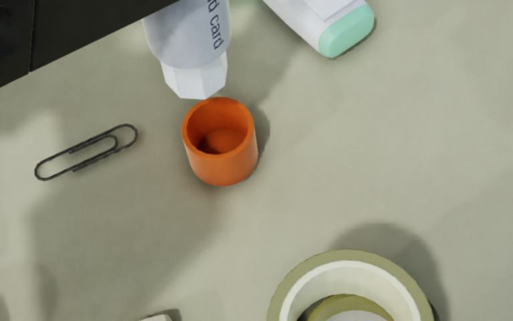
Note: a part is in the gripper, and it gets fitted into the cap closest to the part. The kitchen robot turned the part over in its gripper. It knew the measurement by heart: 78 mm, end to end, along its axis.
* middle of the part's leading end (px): (196, 73)
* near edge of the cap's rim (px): (223, 153)
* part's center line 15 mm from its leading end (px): (190, 38)
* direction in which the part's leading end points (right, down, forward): [0.03, 0.47, 0.88]
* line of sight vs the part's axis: 35 deg
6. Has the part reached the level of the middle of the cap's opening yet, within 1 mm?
no
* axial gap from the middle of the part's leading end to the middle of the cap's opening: 25.4 mm
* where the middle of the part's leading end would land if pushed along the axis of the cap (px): (208, 123)
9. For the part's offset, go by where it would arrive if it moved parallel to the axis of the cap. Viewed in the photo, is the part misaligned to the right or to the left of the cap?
Left
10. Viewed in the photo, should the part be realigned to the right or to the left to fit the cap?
Right
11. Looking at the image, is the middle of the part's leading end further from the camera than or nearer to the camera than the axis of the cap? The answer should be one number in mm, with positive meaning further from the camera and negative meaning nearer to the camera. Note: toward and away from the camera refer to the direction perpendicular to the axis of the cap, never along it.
+1.9
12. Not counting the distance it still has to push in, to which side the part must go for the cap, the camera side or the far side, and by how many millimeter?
To the camera side, 1.9 mm.
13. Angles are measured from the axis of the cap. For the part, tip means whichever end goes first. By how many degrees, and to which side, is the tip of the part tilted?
2° to the left
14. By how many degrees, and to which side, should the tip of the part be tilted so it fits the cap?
2° to the right
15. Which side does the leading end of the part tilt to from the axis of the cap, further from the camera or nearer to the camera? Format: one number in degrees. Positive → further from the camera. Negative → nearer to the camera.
+1
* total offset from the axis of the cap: 2.9 mm
